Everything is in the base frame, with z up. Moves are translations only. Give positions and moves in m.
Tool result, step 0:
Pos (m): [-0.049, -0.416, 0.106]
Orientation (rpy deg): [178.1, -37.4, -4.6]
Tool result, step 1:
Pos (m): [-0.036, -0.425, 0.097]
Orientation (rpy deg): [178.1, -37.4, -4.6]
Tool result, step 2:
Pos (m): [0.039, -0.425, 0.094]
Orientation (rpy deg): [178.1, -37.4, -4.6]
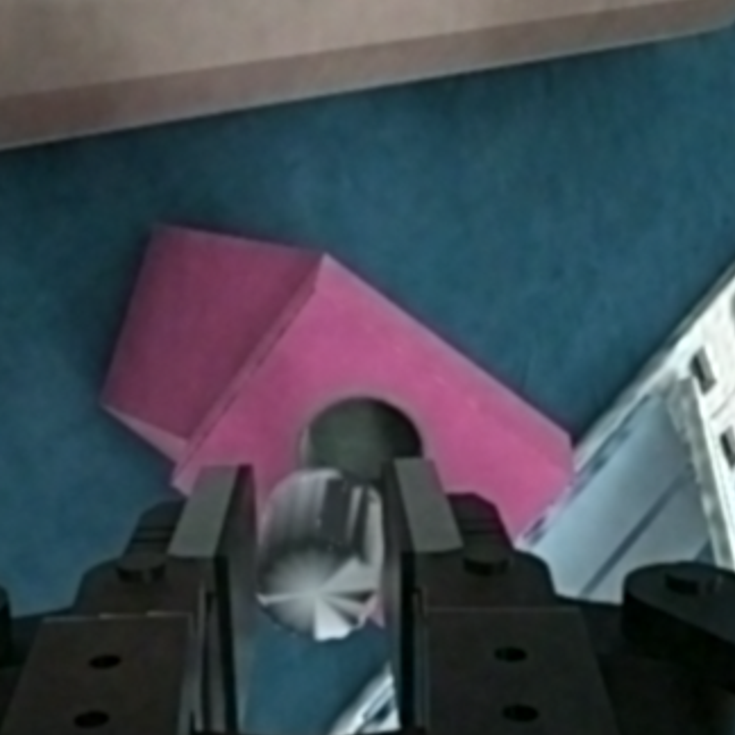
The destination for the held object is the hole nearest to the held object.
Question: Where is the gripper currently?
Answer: [0.039, -0.425, 0.094]
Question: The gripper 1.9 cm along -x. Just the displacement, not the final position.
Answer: [-0.019, 0.000, 0.000]
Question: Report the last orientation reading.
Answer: [178.1, -37.4, -4.6]
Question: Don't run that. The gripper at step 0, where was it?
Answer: [-0.049, -0.416, 0.106]
